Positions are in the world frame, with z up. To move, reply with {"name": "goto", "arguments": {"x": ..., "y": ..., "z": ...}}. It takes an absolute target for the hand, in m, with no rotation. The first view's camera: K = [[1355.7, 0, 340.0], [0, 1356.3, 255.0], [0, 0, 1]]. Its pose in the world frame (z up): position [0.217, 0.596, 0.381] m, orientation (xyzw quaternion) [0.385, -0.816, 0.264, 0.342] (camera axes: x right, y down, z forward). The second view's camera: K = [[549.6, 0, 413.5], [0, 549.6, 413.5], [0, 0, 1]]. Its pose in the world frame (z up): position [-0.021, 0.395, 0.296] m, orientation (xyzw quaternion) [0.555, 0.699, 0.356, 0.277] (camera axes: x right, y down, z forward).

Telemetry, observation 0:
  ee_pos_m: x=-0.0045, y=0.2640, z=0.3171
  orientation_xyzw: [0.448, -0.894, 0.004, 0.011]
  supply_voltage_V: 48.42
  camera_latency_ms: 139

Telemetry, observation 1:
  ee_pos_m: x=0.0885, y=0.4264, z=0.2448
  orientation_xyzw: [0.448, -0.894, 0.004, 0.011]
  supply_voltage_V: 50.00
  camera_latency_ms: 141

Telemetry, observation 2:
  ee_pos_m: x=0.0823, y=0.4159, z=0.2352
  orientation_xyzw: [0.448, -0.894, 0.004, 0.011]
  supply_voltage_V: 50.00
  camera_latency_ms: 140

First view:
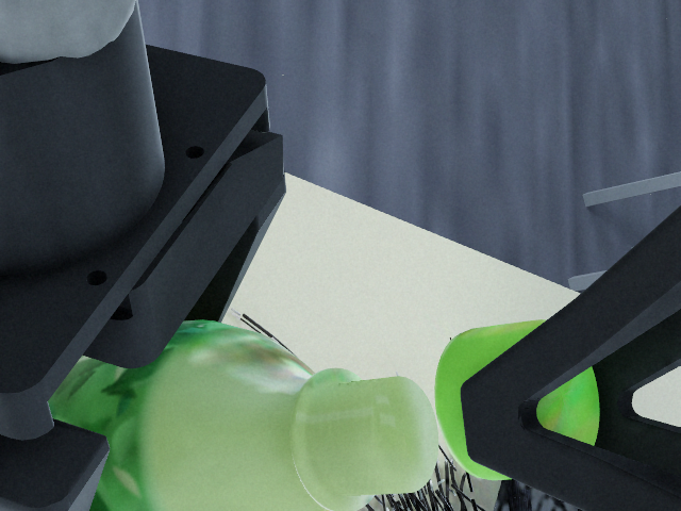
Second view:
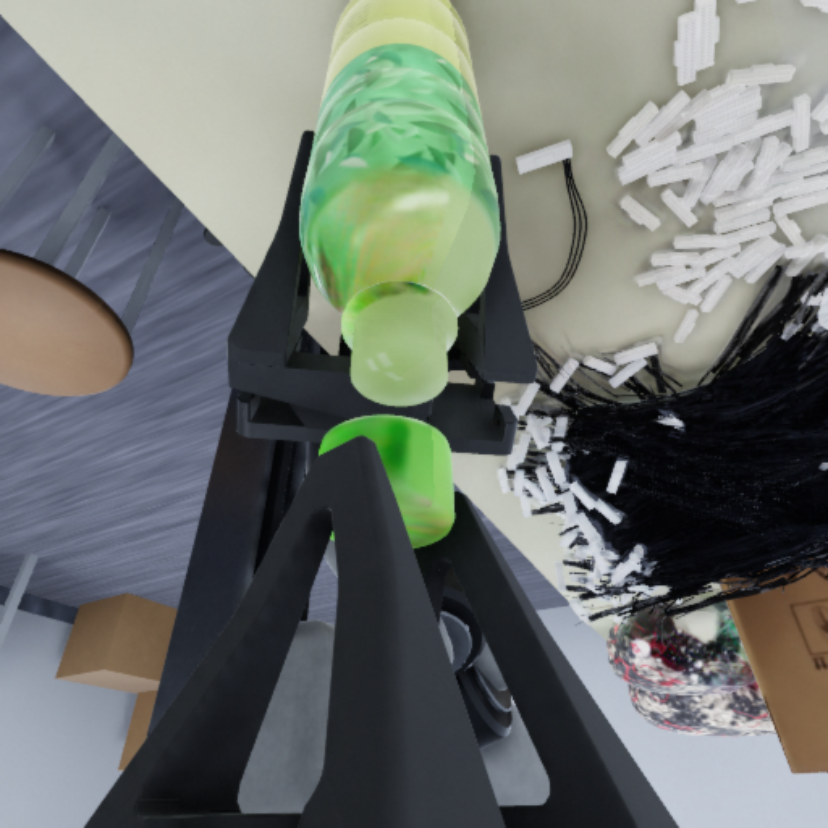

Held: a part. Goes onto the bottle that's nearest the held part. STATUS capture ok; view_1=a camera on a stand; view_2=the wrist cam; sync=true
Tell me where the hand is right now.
x=0.0823, y=0.4159, z=0.2352
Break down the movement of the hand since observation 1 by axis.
x=-0.0062, y=-0.0105, z=-0.0096
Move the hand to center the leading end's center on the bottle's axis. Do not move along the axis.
{"name": "goto", "arguments": {"x": 0.0788, "y": 0.4182, "z": 0.2352}}
